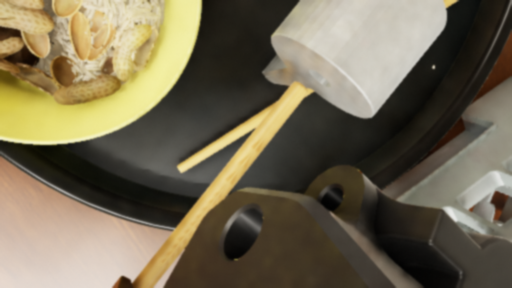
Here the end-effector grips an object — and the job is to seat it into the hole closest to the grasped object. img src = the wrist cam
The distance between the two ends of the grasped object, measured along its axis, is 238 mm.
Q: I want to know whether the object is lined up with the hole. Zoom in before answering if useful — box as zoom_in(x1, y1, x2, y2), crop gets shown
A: zoom_in(240, 40, 340, 140)
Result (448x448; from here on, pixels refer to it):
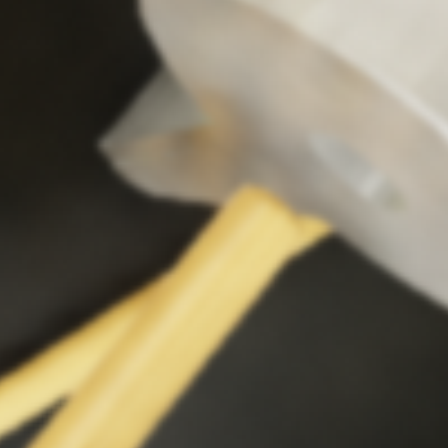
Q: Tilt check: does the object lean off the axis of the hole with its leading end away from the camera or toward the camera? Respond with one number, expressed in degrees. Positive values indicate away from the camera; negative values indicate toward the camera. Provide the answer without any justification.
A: 1
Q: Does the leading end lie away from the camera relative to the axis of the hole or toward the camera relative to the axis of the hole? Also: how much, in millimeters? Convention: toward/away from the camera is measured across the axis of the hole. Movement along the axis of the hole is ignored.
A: Away, 4.0 mm
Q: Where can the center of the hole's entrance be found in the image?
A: (357, 173)
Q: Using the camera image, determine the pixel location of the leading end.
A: (277, 204)
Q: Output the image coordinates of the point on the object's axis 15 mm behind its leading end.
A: (170, 338)
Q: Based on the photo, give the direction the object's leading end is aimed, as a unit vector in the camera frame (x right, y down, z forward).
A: [0.62, -0.78, 0.01]
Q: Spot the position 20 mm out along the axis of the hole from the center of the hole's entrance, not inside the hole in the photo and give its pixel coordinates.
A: (210, 355)
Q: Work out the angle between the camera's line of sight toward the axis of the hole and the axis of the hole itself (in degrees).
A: 76°
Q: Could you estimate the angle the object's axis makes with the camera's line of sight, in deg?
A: 78°
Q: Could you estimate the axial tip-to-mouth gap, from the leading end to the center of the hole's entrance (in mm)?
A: 5.6 mm
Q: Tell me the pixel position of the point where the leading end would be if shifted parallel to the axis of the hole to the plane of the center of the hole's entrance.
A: (317, 155)
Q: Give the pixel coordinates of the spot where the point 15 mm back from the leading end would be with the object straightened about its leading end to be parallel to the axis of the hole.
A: (169, 337)
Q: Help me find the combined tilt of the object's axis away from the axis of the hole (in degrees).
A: 1°
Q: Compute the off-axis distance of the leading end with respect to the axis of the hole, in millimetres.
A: 5.5 mm
